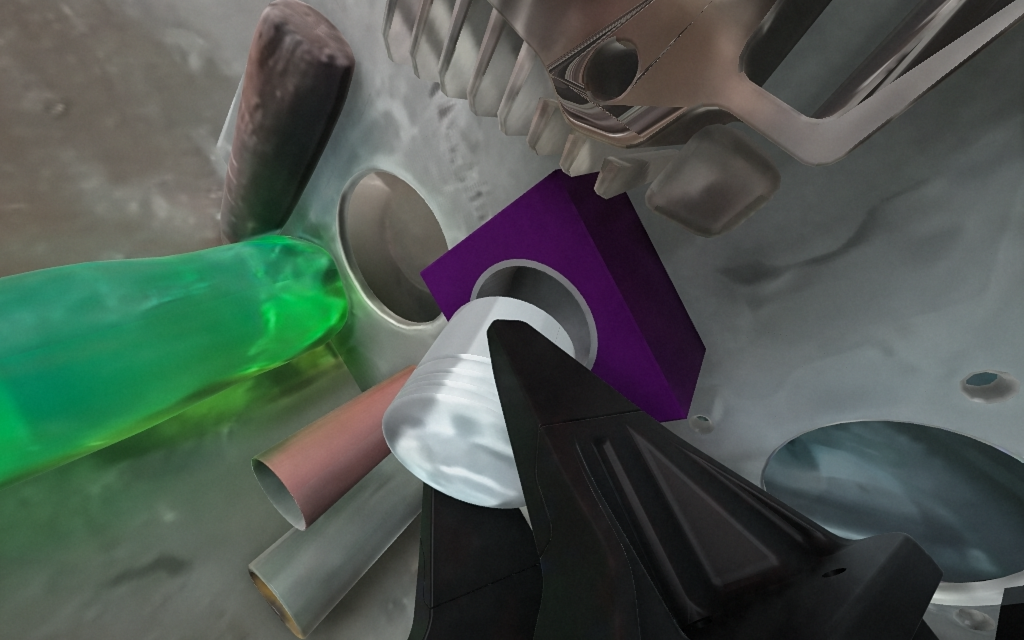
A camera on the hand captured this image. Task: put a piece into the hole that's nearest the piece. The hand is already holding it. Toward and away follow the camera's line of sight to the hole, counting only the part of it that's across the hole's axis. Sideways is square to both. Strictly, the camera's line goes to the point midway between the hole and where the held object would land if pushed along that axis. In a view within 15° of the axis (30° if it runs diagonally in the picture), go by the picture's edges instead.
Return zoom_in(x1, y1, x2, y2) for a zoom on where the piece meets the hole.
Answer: zoom_in(280, 190, 660, 570)
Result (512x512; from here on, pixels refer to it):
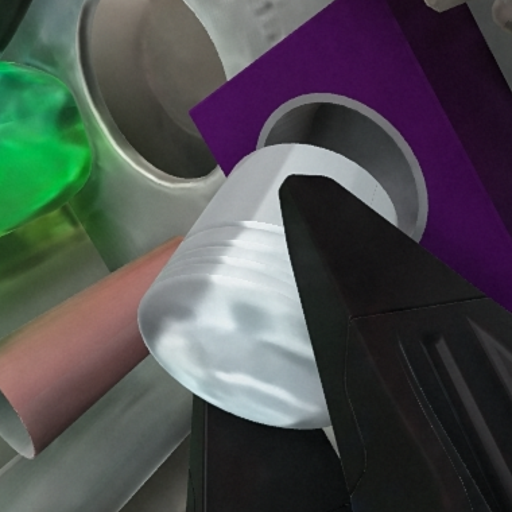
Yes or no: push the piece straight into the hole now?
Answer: No. Tilt the piece's back end 18.1° up in the image and 3.3° away from the camera, pivoting on its leading end. Shift the piece 1.8 mm up in the image and 4.5 mm toward the camera. Then push it straight in.
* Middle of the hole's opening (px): (333, 189)
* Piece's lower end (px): (309, 218)
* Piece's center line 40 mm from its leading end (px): (249, 355)
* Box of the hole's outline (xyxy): [261, 102, 418, 266]
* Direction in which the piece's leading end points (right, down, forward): [0.27, -0.57, 0.77]
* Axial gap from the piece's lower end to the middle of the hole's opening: 9.0 mm
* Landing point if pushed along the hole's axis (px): (327, 202)
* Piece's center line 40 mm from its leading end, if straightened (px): (195, 313)
